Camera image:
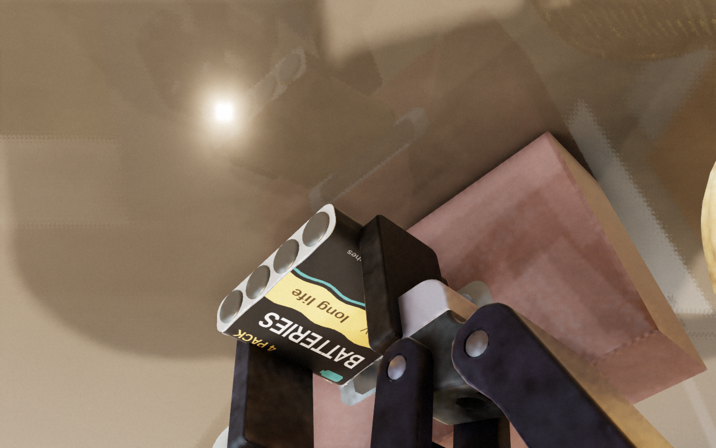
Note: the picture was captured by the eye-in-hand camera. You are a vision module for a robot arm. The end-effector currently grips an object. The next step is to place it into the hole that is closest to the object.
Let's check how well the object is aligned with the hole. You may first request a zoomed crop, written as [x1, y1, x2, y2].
[190, 68, 570, 448]
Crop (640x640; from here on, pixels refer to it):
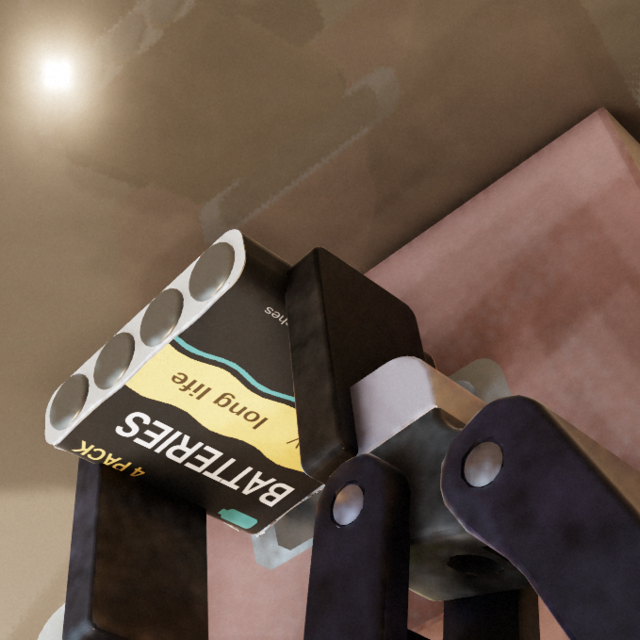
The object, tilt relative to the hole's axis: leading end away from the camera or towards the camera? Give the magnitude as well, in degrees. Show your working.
If it were straight, the object would be seen about 44° from end-on
It's seen about 51° from end-on
Its tail end leans 51 - 44 = 7° away from the camera, so its leading end points towards the camera
Final answer: towards, 7°
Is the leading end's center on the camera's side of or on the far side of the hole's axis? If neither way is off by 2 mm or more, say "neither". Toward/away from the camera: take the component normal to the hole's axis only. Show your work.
Leading end at (338, 448), hole at (371, 467)
Gap along the axis ≈ 9.4 mm
Pushed straight in, it lands at (373, 465)
Its miss has a component of 0.8 px towards the camera
Scale that way ≈ 4.42 px/mm
Offset = 0.8 / 4.42 = 0.2 mm
Final answer: neither
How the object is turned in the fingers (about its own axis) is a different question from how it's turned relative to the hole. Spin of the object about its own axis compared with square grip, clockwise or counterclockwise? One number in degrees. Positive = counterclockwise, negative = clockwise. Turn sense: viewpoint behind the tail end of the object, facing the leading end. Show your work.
Across its leading end, its midline runs from (246, 519) to (440, 371)
Square in the fingers, that would run from (246, 515) to (441, 375)
So it's rolled about 2° counterclockwise
Final answer: 2
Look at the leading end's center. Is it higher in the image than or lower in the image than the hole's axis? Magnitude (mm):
higher, 0.4 mm
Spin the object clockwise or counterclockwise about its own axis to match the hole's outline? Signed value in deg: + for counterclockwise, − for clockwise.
-4
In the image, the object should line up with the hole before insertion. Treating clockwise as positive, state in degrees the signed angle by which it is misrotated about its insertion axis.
-4°
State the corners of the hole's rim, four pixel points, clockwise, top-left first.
(268, 496), (468, 372), (490, 433), (280, 556)
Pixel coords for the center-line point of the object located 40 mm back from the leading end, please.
(150, 347)
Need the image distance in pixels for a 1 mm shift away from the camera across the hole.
4.4
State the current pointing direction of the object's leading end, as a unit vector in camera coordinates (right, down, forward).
[0.71, 0.46, 0.53]
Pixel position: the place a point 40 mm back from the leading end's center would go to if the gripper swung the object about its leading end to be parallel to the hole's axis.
(161, 365)
